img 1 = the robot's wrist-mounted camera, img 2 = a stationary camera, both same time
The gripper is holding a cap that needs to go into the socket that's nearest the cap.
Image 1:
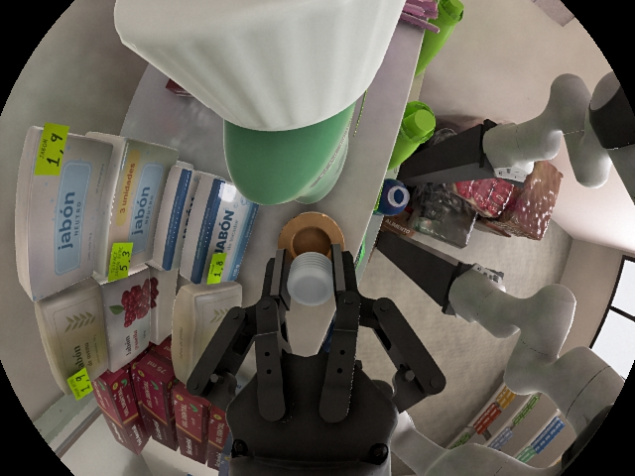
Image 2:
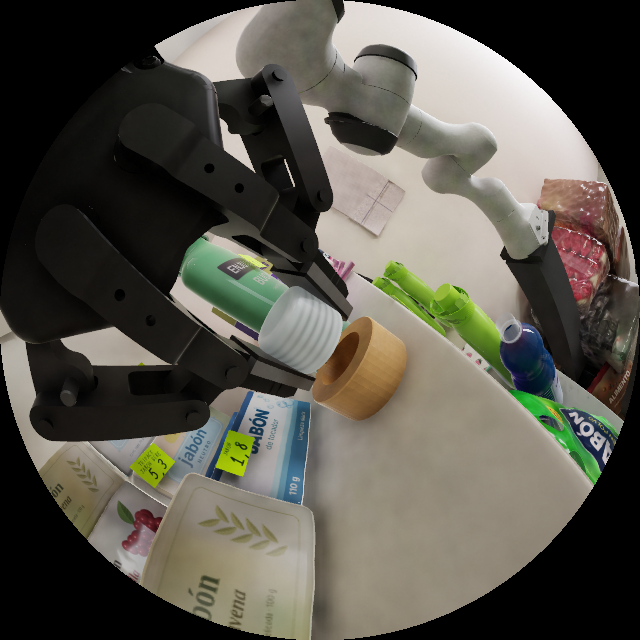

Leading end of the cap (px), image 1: [312, 271]
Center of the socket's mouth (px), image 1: [310, 246]
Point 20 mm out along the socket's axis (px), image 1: [309, 252]
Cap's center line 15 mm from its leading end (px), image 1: [310, 283]
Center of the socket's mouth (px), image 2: [339, 357]
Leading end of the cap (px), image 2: [318, 341]
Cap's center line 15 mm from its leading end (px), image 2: [289, 324]
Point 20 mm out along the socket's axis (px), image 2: [306, 336]
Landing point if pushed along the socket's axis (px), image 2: [349, 361]
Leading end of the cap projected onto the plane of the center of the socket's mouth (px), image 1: [312, 264]
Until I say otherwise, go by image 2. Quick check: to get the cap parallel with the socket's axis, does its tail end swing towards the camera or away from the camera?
Away
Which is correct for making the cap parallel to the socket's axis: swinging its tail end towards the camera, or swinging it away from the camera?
Away
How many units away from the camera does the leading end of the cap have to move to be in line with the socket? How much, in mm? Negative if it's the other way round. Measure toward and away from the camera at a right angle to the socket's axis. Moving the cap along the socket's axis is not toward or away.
+13.7
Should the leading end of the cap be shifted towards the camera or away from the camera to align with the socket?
Away
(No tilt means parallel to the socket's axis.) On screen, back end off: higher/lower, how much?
Lower, 2°
